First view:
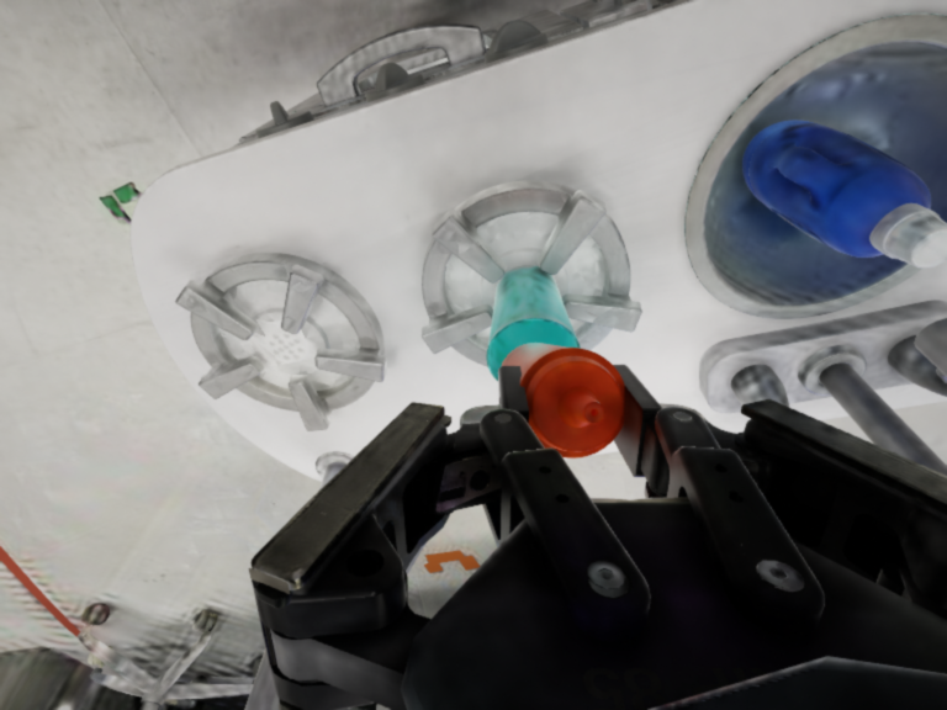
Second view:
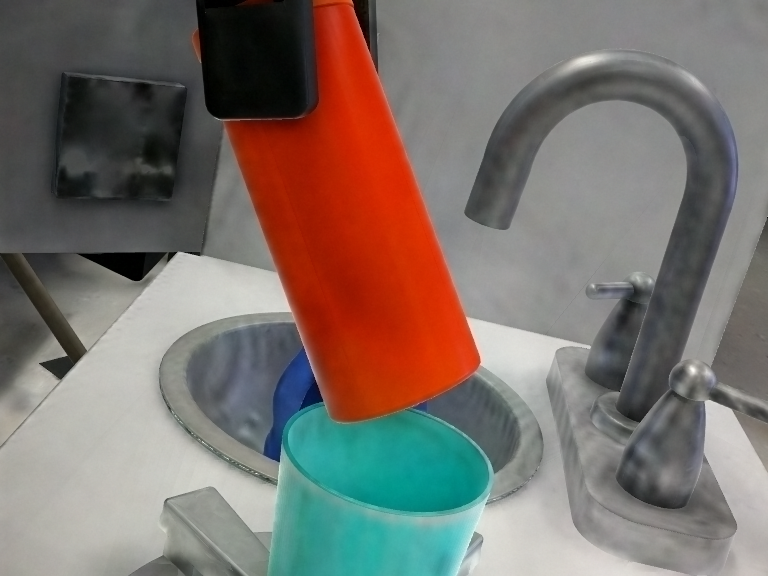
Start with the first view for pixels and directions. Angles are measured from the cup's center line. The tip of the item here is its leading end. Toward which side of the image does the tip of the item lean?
Left
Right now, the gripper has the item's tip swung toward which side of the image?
Left
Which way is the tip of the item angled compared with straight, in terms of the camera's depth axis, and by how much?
Away from the camera, 36°
